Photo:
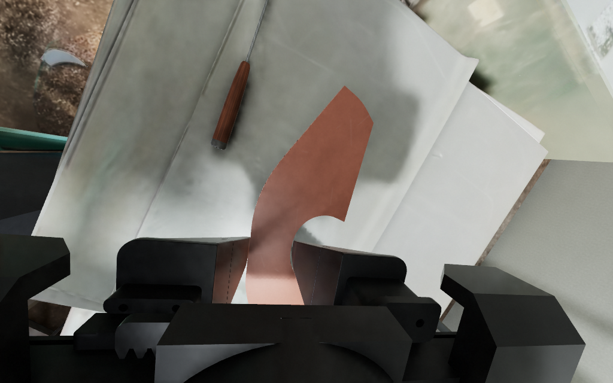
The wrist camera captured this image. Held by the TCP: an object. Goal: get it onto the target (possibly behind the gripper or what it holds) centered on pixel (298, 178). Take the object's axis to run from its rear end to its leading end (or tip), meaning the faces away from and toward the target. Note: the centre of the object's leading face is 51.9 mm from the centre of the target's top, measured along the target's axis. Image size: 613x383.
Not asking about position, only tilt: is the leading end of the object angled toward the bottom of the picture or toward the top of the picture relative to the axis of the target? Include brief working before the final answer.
Leading end at (299, 227)
10 mm back along its center line: (301, 234)
If it were straight, that would be at (302, 232)
The difference has a component of 1.6 px toward the bottom of the picture
At about 1.45 px/mm, that's 1.6 / 1.45 = 1.1 mm
Its rear end leans asin(1.1 / 10) = 6° that way, so its leading end points toward the top of the picture
Answer: Up
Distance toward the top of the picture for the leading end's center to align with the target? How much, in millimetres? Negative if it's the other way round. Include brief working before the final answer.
Leading end at (299, 227), target at (298, 178)
Gap along the axis ≈ 51.9 mm
Pushed straight on, it lands at (292, 207)
Its miss has a component of 29.3 px toward the bottom of the picture
Scale that way ≈ 1.05 px/mm
Offset = 29.3 / 1.05 = 27.9 mm
Answer: 27.9
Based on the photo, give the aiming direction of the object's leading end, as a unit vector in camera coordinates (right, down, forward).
[-0.15, -0.29, 0.94]
